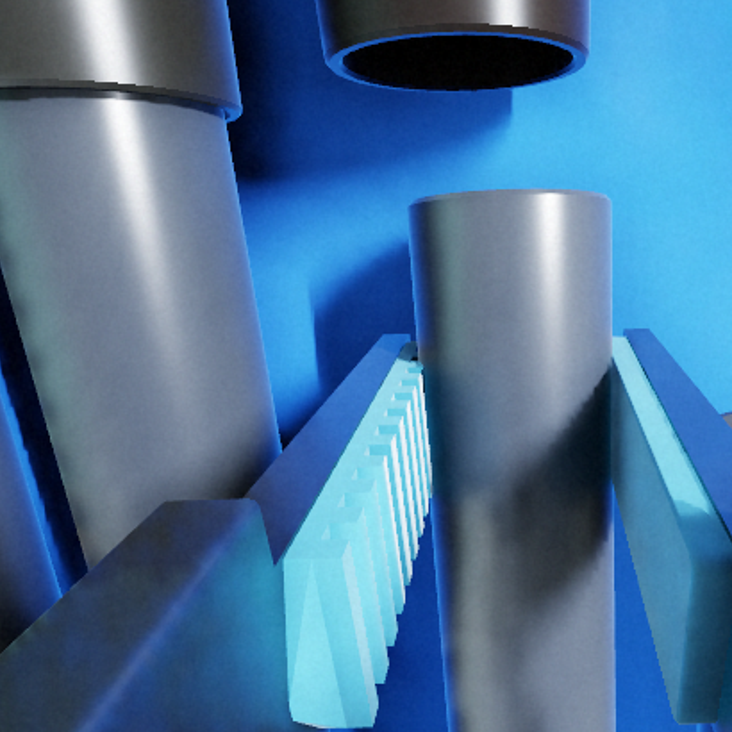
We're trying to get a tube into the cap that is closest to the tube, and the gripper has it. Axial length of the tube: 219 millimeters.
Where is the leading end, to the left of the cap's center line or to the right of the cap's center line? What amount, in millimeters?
4.8 mm right
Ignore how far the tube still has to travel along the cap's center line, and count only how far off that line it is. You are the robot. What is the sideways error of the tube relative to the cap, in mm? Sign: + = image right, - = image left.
+4.8 mm
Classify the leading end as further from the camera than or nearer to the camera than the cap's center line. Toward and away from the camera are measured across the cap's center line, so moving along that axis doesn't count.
further
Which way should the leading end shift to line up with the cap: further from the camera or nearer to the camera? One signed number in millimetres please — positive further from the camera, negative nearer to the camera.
-1.8
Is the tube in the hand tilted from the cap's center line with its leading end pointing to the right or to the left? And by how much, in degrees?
1° right
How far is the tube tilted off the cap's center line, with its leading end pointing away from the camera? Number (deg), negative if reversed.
4
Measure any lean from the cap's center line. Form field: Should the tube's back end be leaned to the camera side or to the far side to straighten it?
The back end should be leaned 4° to the far side.
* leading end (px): (509, 201)
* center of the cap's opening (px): (460, 65)
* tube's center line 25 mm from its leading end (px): (517, 399)
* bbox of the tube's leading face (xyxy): [406, 187, 610, 211]
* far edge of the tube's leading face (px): (507, 211)
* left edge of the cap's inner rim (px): (344, 68)
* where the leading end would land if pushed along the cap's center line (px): (502, 68)
